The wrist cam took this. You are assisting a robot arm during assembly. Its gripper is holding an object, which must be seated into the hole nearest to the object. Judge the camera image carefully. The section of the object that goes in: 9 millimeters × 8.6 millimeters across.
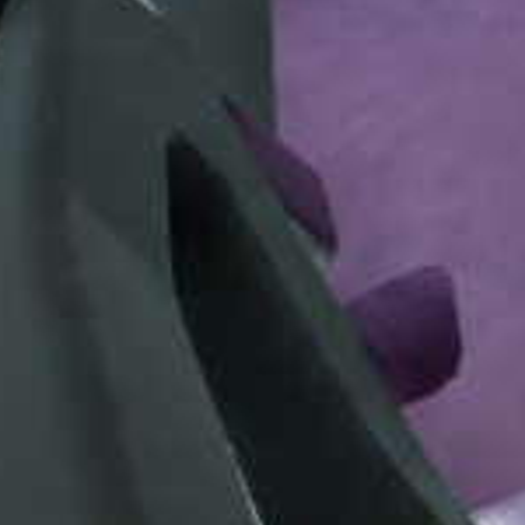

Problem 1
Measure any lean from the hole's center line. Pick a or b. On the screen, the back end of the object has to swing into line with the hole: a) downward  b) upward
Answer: b
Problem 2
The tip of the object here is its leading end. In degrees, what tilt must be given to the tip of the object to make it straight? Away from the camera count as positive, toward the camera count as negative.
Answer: -9.8°
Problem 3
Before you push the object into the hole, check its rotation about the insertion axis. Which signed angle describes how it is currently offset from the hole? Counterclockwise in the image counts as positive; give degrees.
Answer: +4.2°
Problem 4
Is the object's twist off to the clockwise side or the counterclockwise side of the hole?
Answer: counterclockwise
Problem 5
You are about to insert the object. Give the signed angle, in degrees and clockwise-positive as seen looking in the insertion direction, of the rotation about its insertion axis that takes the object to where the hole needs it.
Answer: +4.2°
